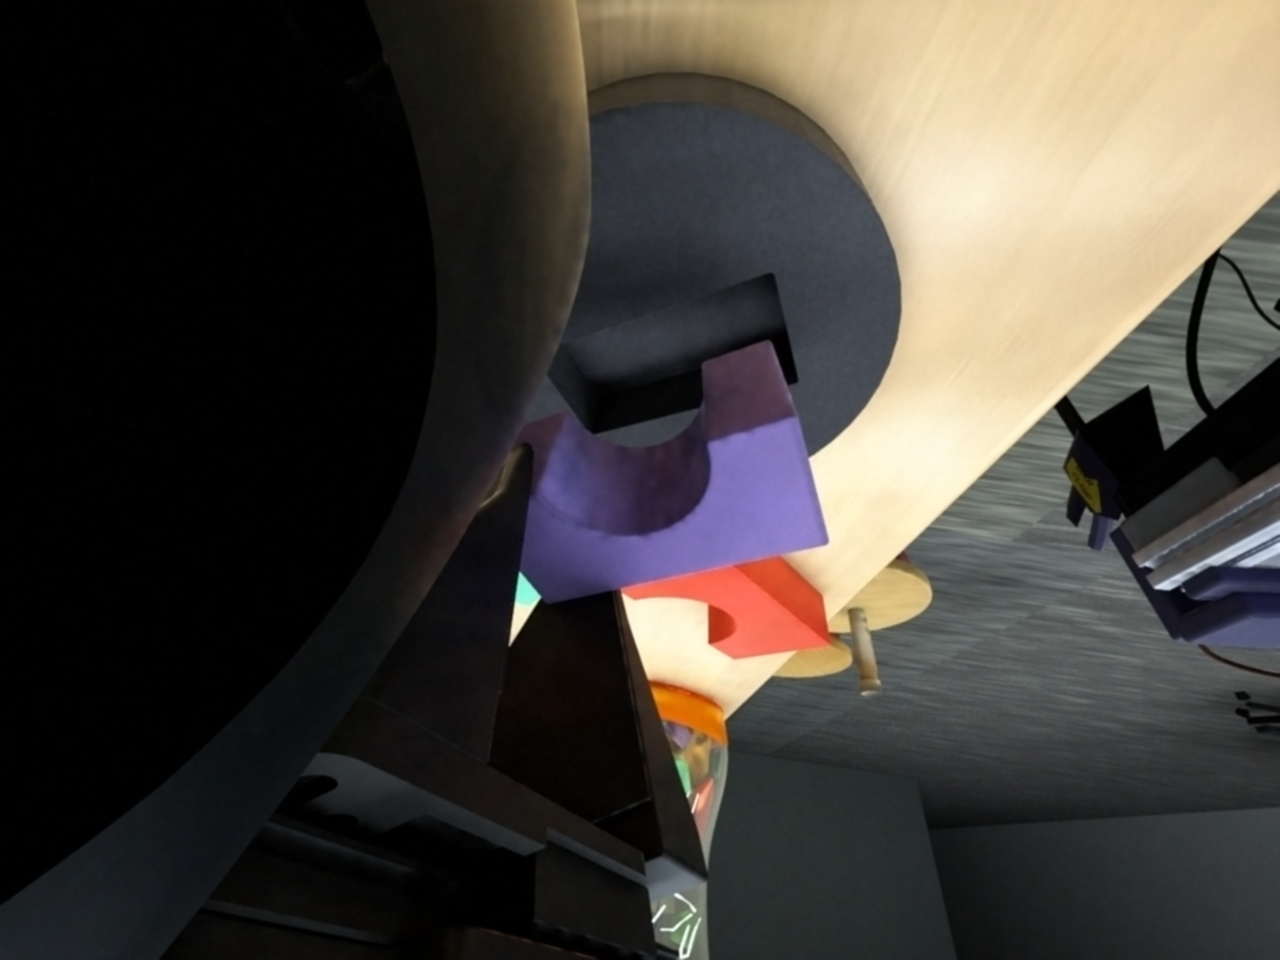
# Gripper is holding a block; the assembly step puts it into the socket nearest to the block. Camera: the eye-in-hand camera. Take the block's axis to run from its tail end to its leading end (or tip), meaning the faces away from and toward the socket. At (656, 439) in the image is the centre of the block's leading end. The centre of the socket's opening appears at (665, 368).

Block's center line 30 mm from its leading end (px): (649, 508)
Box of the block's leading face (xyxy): [515, 337, 800, 513]
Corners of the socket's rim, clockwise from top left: (531, 354), (773, 271), (799, 382), (590, 435)
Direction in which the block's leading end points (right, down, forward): [0.08, -0.62, 0.78]
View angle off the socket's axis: 38.2 degrees
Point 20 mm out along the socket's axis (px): (661, 409)
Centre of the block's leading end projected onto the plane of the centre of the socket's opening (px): (663, 368)
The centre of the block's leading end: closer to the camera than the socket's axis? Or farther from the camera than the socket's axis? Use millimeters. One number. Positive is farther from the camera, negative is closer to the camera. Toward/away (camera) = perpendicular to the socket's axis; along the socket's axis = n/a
0.1
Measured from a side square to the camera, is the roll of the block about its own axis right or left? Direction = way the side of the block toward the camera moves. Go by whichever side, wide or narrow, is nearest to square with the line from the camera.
Left
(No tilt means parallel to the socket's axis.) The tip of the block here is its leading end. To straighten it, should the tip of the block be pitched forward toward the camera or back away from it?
The tip should be pitched forward toward the camera.
